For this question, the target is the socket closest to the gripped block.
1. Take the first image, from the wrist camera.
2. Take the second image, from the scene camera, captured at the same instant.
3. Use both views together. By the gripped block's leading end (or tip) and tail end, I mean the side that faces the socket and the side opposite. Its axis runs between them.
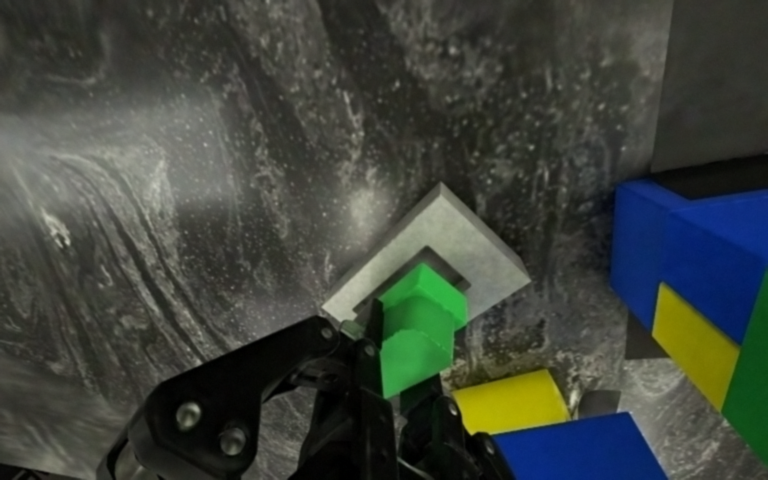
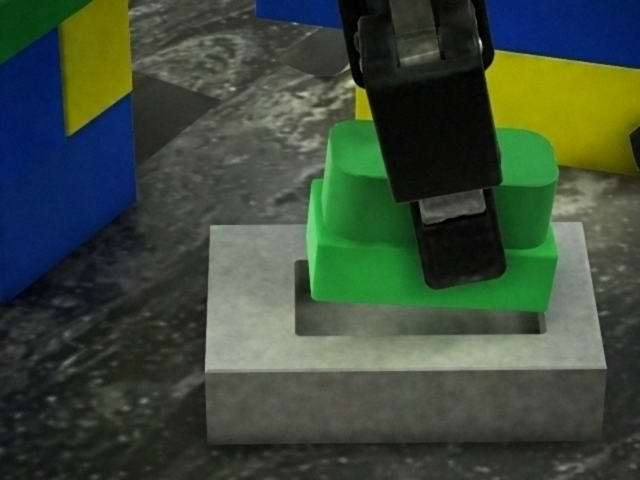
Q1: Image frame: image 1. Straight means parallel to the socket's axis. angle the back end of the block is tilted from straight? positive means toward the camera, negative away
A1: -5°
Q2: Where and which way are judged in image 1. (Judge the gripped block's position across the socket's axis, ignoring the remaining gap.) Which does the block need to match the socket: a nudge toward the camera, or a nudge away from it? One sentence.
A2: It needs a nudge toward the camera.
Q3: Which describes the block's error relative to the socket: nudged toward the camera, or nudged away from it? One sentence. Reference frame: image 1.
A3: It's nudged away from the camera.
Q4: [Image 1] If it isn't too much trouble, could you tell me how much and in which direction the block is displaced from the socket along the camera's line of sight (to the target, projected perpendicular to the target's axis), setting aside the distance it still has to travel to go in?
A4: 2.2 mm away from the camera
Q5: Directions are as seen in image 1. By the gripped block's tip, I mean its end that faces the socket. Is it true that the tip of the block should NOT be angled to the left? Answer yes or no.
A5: no
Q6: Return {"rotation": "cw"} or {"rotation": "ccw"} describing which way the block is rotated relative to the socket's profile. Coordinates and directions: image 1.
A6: {"rotation": "ccw"}
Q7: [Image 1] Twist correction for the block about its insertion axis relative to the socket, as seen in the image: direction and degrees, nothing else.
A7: clockwise 2°
